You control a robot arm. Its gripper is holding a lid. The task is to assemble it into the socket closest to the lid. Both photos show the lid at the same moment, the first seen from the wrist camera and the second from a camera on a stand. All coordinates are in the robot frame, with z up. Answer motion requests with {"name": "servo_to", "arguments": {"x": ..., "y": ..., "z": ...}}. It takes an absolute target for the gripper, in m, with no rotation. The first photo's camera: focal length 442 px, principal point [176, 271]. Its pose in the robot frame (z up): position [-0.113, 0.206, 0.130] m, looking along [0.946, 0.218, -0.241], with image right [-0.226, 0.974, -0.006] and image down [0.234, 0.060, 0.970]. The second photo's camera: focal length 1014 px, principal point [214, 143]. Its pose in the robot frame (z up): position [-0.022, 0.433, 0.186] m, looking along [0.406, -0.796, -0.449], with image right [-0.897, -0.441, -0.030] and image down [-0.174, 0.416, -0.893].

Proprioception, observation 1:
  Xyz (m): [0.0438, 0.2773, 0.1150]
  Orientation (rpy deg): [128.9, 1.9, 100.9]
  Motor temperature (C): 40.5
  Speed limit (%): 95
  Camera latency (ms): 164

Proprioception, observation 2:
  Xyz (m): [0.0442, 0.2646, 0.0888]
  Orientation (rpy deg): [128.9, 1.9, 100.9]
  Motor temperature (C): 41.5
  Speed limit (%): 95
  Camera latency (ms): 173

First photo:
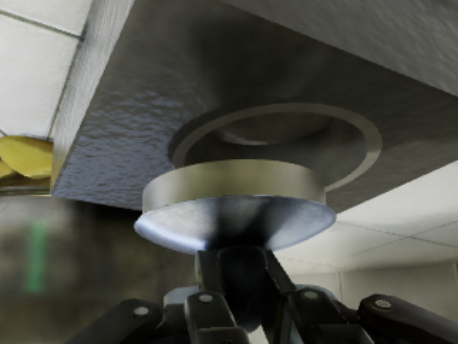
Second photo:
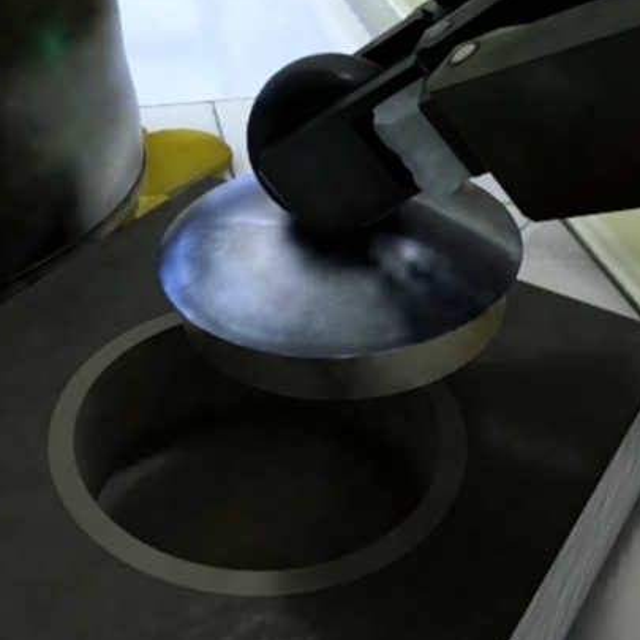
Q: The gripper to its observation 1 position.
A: {"name": "servo_to", "arguments": {"x": 0.0438, "y": 0.2773, "z": 0.1150}}
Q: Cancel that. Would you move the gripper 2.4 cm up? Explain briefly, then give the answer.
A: Now at [0.0442, 0.2646, 0.0888]
Move by [0.0000, 0.0000, 0.0240]
x: 0.0442 + 0.0000 = 0.0442
y: 0.2646 + 0.0000 = 0.2646
z: 0.0888 + 0.0240 = 0.1128
Answer: {"name": "servo_to", "arguments": {"x": 0.0442, "y": 0.2646, "z": 0.1128}}
